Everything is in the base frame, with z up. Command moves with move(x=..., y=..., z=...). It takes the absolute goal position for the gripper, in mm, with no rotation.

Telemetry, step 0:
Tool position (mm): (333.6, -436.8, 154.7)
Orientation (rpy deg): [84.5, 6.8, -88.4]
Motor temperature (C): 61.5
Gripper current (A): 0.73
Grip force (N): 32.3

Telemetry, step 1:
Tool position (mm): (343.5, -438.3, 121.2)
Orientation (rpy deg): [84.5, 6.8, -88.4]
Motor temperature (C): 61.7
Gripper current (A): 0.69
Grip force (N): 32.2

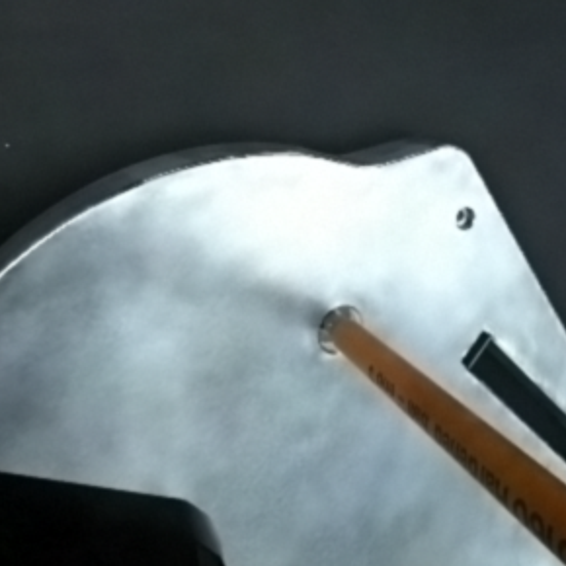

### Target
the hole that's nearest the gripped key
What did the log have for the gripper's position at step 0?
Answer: (333.6, -436.8, 154.7)

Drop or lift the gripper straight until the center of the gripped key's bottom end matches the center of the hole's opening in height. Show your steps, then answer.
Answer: Now at (343.5, -438.3, 121.2)
Move by (0.0, 0.0, -0.6)
x: 343.5 + 0.0 = 343.5
y: -438.3 + 0.0 = -438.3
z: 121.2 - 0.6 = 120.6
=> move(x=343.5, y=-438.3, z=120.6)

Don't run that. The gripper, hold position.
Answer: move(x=343.5, y=-438.3, z=121.2)

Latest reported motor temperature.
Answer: 61.7 C
